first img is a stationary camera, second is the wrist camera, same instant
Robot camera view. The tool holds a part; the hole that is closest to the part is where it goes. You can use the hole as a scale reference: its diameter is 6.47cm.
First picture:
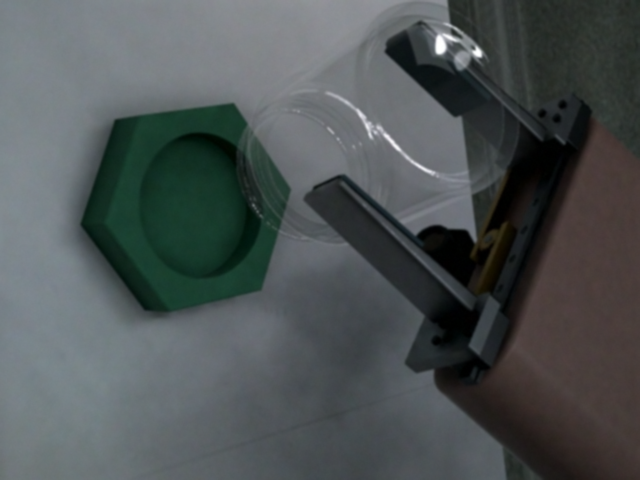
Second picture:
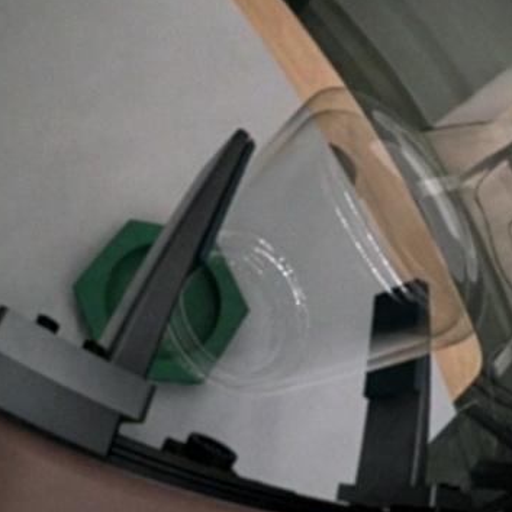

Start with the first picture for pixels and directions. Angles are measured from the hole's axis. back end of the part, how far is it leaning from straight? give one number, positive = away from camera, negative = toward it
-2°

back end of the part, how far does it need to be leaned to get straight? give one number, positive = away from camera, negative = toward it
+2°

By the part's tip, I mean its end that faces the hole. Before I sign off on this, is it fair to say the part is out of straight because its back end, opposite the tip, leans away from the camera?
No

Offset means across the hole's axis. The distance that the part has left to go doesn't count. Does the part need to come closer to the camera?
Yes.

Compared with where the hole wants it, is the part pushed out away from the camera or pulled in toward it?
Pushed out

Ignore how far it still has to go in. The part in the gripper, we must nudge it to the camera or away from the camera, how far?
To the camera, 23 mm.

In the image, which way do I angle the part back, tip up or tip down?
Tip up

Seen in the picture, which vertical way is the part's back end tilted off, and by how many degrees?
Up, 14°

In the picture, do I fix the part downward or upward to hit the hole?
Fix it downward in the picture.

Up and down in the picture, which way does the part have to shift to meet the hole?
Down

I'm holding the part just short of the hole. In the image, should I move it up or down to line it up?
down
